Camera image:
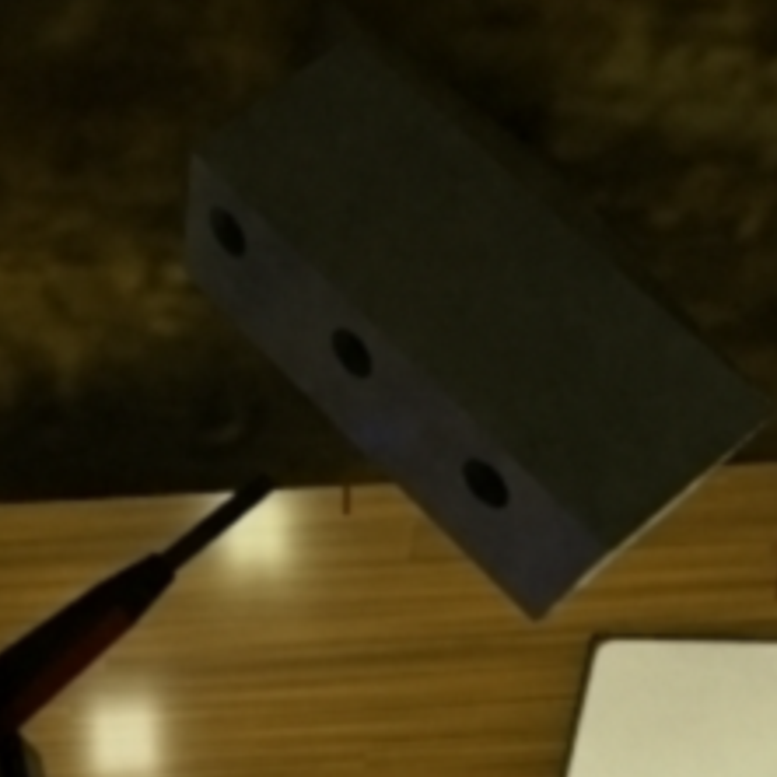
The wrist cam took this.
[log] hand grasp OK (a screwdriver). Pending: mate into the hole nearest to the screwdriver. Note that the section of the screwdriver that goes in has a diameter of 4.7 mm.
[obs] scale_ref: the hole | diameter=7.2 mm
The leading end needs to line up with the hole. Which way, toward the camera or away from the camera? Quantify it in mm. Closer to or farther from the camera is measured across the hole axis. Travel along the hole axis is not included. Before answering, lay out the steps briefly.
Leading end at (267, 480), hole at (351, 353)
Gap along the axis ≈ 20.4 mm
Pushed straight in, it lands at (390, 384)
Its miss has a component of 12.8 px toward the camera
Scale that way ≈ 4.17 px/mm
Offset = 12.8 / 4.17 = 3.1 mm
Answer: Away, 3.1 mm
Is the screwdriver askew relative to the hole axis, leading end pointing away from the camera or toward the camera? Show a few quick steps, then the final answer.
If it were straight, the screwdriver would be seen about 68° from end-on
It's seen about 75° from end-on
Its rear end leans 75 - 68 = 7° away from the camera, so its leading end points toward the camera
Answer: Toward
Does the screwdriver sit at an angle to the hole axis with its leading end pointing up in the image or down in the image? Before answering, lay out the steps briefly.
Leading end at (267, 480)
30 mm back along its center line: (78, 637)
If it were straight, that would be at (77, 630)
The difference has a component of 7.6 px down in the image
At about 8.39 px/mm, that's 7.6 / 8.39 = 0.9 mm
Its rear end leans asin(0.9 / 30) = 2° that way, so its leading end points up in the image
Answer: Up
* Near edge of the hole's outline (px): (363, 343)
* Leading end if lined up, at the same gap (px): (230, 446)
